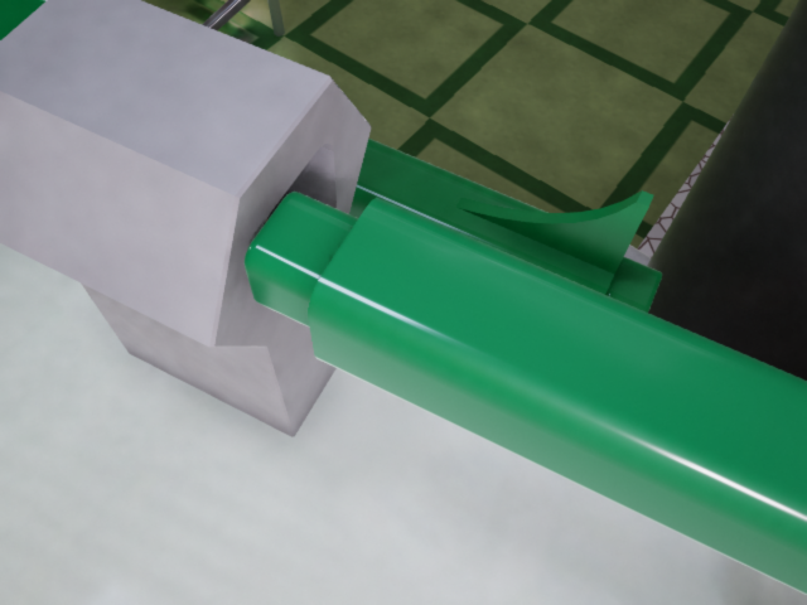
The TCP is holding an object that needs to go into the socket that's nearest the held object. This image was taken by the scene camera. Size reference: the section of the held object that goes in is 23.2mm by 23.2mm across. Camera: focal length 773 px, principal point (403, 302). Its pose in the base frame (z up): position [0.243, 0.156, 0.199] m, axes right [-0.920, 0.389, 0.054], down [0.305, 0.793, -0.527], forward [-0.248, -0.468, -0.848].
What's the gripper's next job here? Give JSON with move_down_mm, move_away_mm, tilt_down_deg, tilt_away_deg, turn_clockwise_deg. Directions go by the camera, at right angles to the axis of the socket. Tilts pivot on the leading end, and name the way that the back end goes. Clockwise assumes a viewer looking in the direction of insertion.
{"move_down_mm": -5.0, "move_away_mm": 13.8, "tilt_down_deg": 0, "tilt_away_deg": 0, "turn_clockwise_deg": 1}

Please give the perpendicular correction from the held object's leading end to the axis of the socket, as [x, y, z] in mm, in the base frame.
[-8.7, -7.4, -9.3]

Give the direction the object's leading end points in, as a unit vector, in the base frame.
[0.65, -0.76, -0.01]

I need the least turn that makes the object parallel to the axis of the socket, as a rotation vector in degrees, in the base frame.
[0, 0, 0]

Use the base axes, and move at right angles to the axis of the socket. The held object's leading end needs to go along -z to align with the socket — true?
Yes

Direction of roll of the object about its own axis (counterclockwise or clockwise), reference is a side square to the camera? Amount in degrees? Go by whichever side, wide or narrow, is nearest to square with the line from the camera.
27° clockwise
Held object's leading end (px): (273, 246)
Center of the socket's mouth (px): (300, 226)
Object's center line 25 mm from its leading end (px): (408, 307)
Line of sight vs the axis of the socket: 69°
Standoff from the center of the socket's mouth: 2 mm
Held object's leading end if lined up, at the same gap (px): (311, 231)
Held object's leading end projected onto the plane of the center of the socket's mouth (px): (261, 240)
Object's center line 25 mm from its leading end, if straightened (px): (408, 308)
